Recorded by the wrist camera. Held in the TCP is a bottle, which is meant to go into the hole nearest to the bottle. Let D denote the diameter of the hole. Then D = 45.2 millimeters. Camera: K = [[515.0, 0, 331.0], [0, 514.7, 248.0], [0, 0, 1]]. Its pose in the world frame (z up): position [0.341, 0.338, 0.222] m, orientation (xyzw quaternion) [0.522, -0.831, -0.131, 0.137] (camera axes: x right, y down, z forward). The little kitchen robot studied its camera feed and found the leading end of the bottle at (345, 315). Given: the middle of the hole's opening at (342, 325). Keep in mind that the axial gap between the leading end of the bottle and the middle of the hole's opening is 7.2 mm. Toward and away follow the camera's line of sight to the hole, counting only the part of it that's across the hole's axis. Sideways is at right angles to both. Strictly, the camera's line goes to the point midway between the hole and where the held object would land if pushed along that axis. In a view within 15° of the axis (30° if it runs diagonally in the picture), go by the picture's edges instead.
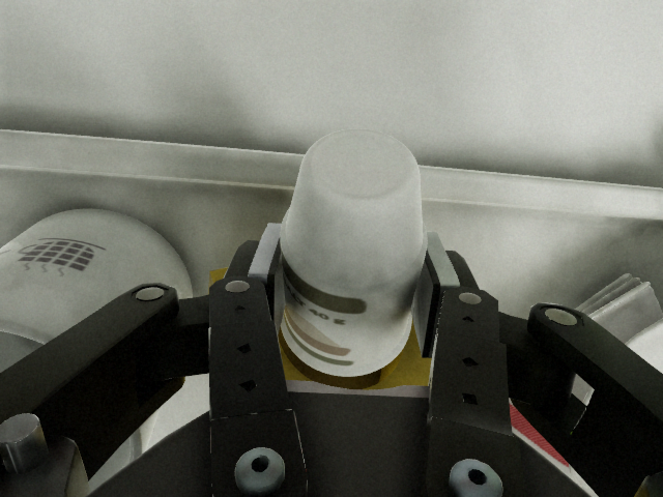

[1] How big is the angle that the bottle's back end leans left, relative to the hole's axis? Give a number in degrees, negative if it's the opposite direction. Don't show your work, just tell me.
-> 11

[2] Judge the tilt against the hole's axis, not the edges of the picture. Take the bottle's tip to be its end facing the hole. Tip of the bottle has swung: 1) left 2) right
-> 2

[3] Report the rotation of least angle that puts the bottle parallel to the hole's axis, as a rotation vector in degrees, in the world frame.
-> [4, -5, -10]

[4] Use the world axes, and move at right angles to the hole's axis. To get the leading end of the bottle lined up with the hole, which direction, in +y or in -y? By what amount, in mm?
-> -y, 0.5 mm

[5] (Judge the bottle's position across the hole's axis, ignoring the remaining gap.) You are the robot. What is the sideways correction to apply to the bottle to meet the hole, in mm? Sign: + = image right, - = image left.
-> +0.6 mm

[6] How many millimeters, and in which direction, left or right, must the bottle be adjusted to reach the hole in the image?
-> 0.6 mm, right

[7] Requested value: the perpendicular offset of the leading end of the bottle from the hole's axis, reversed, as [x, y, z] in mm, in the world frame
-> [-0.4, -0.5, 0.1]

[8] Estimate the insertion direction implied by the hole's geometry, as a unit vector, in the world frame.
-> [-0.66, 0.50, -0.56]

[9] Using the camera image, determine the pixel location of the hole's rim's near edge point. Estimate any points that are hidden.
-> (312, 380)

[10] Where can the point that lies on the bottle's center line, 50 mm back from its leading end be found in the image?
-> (355, 218)

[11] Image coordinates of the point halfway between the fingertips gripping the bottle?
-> (350, 249)

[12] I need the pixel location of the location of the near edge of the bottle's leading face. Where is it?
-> (316, 371)

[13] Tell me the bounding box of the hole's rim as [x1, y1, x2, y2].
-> [276, 269, 404, 390]

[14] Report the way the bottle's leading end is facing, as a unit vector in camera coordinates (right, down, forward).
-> [-0.03, 0.60, 0.80]

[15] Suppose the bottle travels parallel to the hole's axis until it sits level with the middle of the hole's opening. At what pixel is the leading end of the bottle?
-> (340, 325)

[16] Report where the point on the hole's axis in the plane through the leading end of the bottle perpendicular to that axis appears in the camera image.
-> (347, 316)

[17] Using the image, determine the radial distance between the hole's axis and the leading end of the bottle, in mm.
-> 0.6 mm
